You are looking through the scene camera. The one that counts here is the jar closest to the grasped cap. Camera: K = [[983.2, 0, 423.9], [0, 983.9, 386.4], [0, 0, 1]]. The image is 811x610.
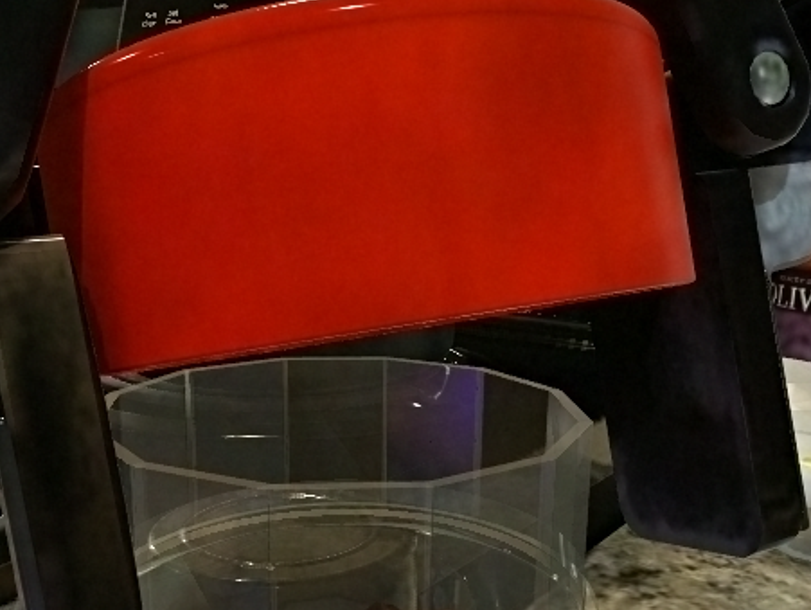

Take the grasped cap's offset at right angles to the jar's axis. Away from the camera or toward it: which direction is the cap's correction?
Away from the camera.

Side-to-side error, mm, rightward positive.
4.5 mm

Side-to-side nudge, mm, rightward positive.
-4.5 mm

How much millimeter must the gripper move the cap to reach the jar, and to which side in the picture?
4.5 mm to the left

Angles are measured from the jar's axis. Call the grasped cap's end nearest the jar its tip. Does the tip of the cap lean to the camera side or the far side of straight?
It leans to the camera side, by 11°.

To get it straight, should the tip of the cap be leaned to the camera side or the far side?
Lean it 11° to the far side.

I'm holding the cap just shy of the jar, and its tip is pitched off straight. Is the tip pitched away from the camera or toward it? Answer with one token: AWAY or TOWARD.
TOWARD

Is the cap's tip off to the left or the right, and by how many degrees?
The right, 10°

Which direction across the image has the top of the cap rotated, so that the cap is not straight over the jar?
Left
